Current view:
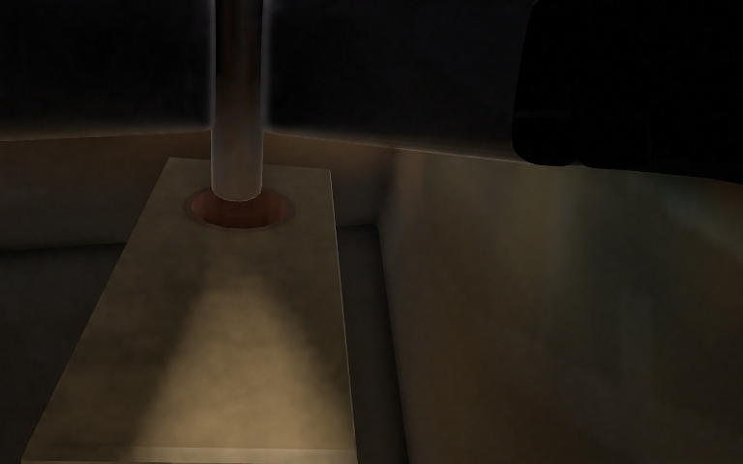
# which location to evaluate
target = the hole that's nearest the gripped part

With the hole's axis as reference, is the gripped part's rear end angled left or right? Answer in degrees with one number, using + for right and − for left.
-1
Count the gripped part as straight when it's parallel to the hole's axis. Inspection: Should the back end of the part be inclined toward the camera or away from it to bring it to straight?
The back end should be inclined 3° away from the camera.
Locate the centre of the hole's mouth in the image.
[240, 206]
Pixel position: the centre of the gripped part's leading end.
[236, 191]
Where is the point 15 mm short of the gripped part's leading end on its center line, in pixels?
[238, 61]
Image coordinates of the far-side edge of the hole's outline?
[240, 186]
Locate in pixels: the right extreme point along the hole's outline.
[287, 208]
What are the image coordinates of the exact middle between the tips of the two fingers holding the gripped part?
[245, 68]
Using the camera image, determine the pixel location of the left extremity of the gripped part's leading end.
[211, 191]
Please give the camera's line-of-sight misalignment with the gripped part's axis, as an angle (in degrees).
62°
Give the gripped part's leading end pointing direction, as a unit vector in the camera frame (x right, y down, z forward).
[-0.12, 0.86, 0.50]
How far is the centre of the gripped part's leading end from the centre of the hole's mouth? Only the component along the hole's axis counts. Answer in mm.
2 mm
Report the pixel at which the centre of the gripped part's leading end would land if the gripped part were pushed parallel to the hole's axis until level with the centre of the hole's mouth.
[236, 208]
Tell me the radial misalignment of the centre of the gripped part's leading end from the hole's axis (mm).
1 mm
